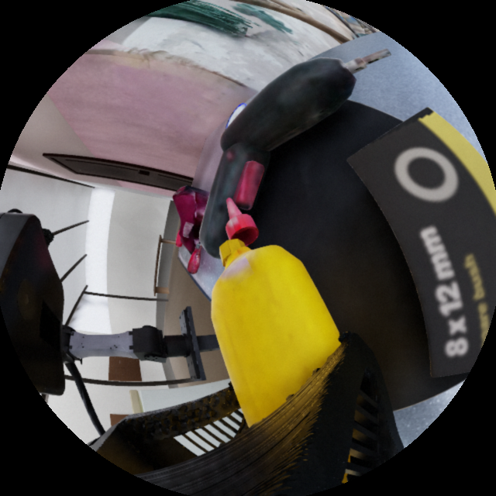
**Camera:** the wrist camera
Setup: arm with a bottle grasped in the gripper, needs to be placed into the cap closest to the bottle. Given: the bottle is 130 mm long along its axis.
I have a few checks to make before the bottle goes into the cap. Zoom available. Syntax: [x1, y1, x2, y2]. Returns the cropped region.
[160, 190, 290, 320]
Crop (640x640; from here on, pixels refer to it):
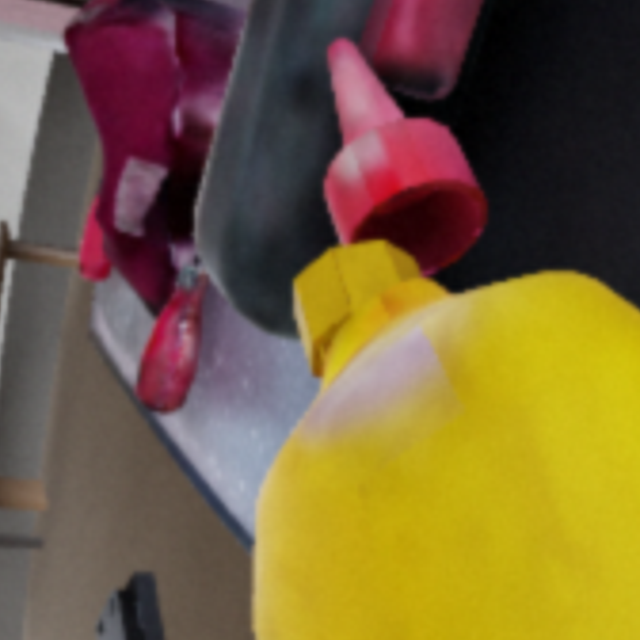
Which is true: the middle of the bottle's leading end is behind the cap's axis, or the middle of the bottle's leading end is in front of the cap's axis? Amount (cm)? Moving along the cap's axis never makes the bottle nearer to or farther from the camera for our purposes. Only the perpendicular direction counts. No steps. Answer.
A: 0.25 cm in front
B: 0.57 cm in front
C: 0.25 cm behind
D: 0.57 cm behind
B
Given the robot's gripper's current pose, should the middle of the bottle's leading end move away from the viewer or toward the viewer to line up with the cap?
away
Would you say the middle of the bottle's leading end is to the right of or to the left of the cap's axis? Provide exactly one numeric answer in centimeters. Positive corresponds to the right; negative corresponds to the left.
-0.95
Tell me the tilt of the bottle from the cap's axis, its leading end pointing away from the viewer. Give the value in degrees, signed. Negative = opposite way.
5
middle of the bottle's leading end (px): [353, 285]
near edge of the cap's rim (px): [405, 195]
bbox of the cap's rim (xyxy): [354, 188, 480, 274]
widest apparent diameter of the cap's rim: 132 px
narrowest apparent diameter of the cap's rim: 75 px
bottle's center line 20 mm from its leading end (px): [405, 430]
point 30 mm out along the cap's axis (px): [505, 442]
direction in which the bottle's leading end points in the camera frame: [-0.32, -0.75, 0.58]
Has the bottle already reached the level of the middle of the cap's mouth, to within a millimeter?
no
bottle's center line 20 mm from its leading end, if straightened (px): [408, 436]
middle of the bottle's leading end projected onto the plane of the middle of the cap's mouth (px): [336, 236]
